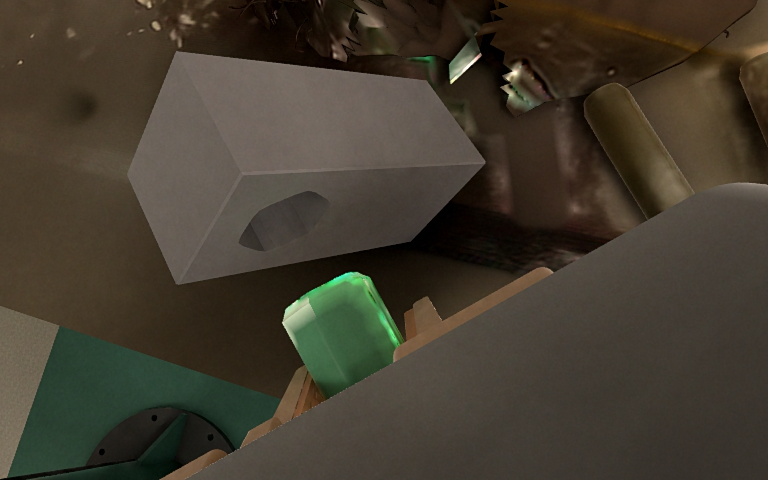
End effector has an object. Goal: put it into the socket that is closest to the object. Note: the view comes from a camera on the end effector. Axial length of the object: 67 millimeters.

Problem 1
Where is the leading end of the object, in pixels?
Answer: (320, 287)
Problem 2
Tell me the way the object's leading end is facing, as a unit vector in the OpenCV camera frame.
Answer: [-0.48, -0.86, 0.15]
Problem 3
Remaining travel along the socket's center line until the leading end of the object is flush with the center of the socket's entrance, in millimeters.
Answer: 18.4 mm
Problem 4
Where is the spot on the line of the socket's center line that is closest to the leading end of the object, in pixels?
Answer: (318, 282)
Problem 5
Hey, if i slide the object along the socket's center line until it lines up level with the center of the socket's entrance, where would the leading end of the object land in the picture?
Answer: (288, 229)
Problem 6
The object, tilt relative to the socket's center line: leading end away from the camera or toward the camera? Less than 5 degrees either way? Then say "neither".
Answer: toward
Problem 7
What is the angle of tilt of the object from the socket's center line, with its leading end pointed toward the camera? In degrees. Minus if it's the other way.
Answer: 11.2
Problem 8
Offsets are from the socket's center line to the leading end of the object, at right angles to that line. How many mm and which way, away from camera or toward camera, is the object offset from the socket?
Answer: 4.2 mm away from the camera.
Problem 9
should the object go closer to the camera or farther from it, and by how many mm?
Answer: closer to the camera, 4.2 mm
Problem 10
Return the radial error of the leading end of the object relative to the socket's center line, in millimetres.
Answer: 4.2 mm
